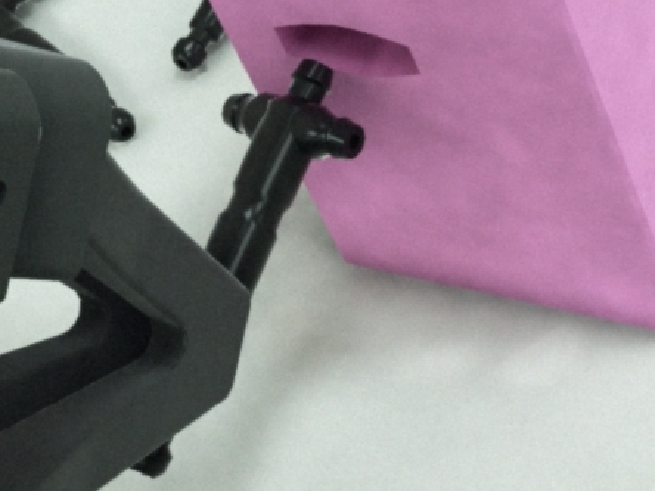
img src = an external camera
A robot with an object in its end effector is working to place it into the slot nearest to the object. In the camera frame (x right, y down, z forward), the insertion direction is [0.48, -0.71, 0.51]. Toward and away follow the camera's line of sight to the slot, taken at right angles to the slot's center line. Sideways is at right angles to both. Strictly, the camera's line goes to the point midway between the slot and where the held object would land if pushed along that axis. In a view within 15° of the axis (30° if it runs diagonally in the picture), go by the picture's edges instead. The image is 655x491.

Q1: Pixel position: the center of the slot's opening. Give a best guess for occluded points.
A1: (346, 50)
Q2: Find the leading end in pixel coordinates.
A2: (318, 66)
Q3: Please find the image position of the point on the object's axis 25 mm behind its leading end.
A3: (243, 237)
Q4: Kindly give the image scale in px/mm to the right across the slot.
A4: 7.6
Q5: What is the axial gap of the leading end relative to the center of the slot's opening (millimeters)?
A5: 2.1 mm
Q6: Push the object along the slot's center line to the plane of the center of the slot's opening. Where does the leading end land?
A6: (326, 55)
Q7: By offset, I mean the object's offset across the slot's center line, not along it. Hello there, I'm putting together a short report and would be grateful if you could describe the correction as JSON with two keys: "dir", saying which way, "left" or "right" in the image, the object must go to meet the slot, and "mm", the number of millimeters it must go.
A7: {"dir": "right", "mm": 1.8}
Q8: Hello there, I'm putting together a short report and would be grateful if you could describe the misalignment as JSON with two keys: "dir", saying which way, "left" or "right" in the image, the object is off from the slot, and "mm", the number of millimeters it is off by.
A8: {"dir": "left", "mm": 1.8}
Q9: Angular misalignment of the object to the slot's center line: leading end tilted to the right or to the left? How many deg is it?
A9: Left, 11.6°
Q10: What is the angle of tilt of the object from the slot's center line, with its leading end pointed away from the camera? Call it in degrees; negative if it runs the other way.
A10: -18.2
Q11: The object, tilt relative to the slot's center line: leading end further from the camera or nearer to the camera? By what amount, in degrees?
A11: Nearer, 18.2°
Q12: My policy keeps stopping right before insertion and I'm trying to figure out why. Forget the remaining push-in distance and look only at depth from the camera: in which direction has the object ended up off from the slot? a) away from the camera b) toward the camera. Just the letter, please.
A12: a
